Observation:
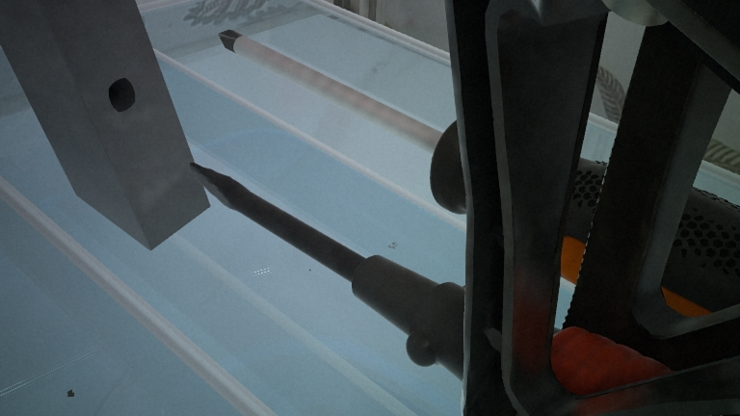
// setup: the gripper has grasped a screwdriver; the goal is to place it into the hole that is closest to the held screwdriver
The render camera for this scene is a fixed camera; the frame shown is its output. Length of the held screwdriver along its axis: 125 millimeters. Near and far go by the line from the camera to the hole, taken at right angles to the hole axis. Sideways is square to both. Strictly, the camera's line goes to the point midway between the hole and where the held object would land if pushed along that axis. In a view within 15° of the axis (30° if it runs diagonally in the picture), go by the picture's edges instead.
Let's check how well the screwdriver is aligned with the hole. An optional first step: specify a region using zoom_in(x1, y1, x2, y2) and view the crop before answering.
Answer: zoom_in(30, 40, 320, 330)
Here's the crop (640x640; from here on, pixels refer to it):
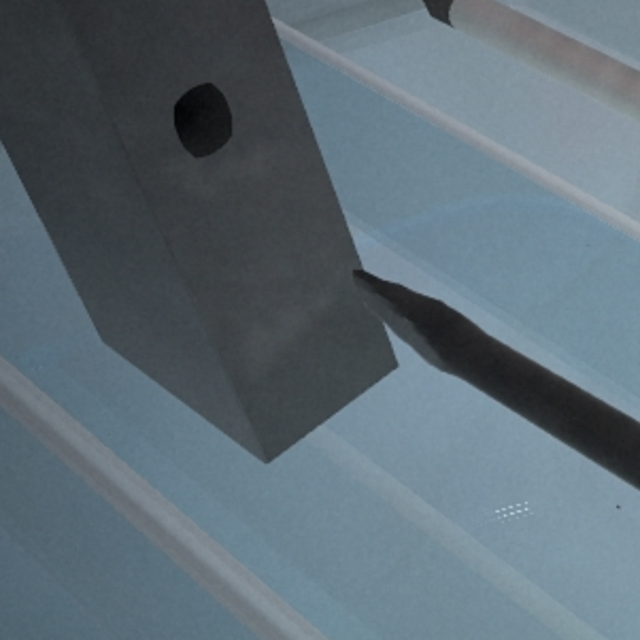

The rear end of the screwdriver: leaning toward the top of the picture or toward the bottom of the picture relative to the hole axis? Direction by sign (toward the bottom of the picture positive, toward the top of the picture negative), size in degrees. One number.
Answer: -1

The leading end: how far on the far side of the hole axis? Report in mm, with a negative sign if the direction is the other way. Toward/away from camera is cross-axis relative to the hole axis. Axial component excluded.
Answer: 7.7

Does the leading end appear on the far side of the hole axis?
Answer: yes

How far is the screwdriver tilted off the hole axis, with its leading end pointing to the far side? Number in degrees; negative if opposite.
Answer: 5

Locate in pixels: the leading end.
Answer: [360, 287]

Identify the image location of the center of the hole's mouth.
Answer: [203, 120]

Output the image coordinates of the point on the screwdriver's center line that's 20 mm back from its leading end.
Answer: [500, 372]

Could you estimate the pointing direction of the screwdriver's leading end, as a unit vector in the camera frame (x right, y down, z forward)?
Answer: [-0.68, -0.36, 0.64]

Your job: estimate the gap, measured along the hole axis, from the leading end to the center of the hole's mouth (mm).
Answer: 19.7

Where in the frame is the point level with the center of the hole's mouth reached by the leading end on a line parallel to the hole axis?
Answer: [230, 205]

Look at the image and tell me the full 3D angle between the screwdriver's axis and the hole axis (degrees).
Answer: 5
